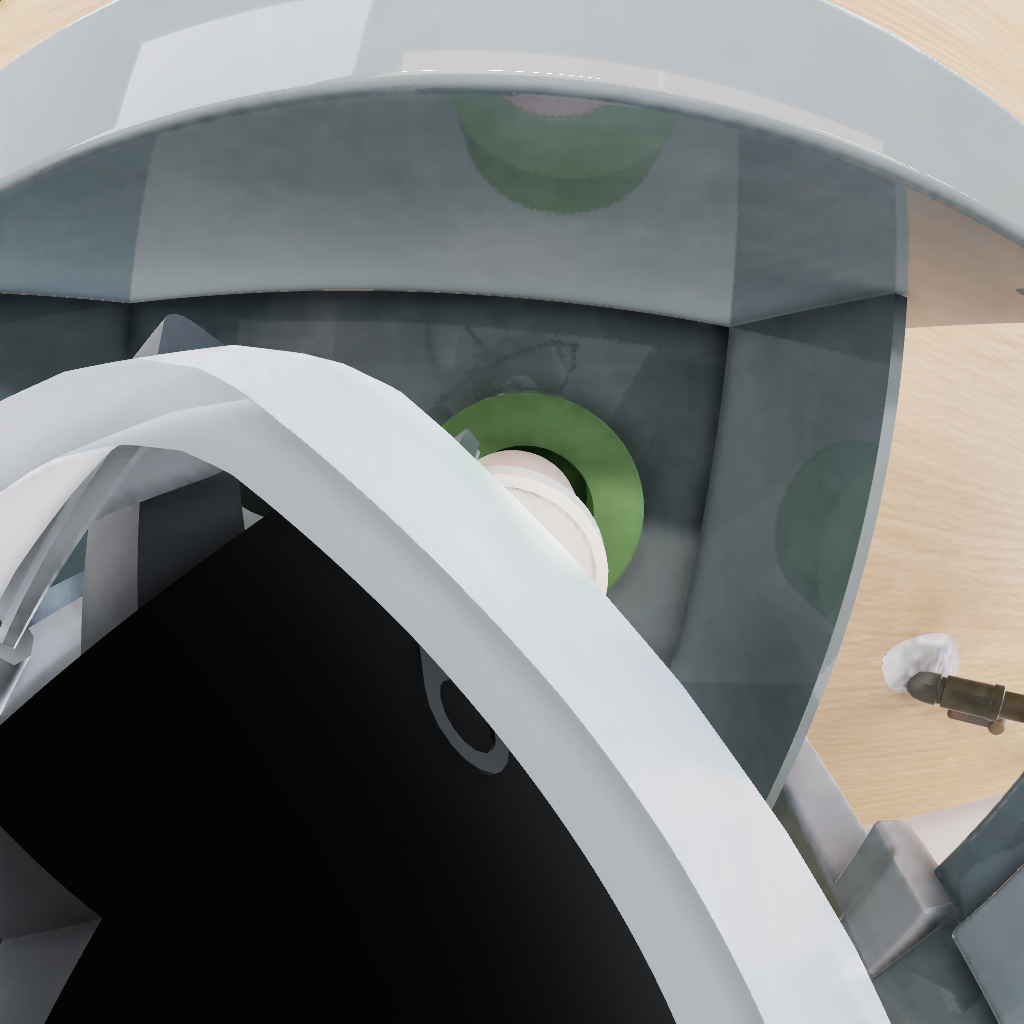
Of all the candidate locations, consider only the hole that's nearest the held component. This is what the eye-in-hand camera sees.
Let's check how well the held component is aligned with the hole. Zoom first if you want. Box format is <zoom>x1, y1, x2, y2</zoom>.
<zoom>350, 370, 610, 630</zoom>
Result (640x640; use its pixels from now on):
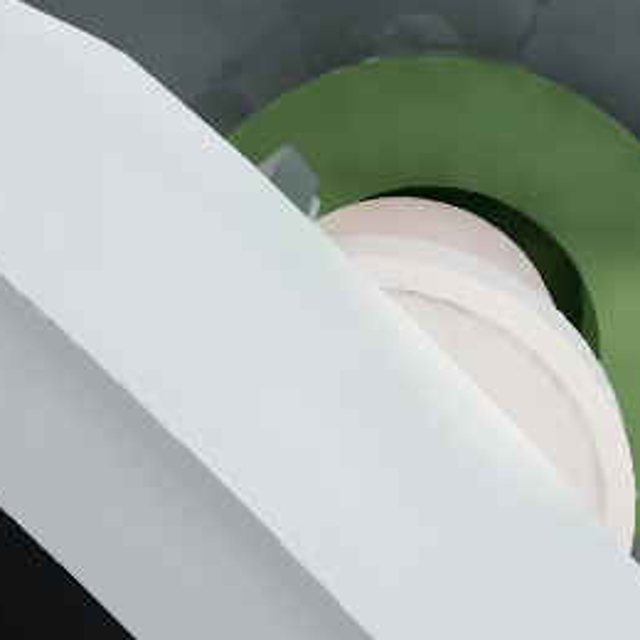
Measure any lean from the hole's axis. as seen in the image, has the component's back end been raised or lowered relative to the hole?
it's been lowered.
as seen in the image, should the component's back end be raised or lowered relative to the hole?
it should be raised.
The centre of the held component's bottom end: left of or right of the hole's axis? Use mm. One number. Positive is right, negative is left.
-3.6
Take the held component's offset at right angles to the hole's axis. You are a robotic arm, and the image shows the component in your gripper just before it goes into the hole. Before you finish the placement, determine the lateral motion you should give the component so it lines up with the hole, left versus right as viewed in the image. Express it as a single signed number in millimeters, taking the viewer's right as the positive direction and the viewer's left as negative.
+3.6 mm
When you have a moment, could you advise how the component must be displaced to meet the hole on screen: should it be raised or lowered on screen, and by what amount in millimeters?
Lowered, 3.2 mm
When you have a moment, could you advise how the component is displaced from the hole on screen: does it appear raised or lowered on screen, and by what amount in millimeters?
Raised, 3.2 mm
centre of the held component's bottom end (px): x=402, y=350
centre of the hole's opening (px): x=430, y=355
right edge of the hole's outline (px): x=600, y=357
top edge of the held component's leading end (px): x=401, y=196
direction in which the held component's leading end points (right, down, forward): [0.08, -0.34, 0.94]
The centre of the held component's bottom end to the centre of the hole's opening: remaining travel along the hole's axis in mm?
Hard to tell when looking along the axis: probably 0 to 12 mm. A look from the side would help.
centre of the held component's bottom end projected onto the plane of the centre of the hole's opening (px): x=405, y=334
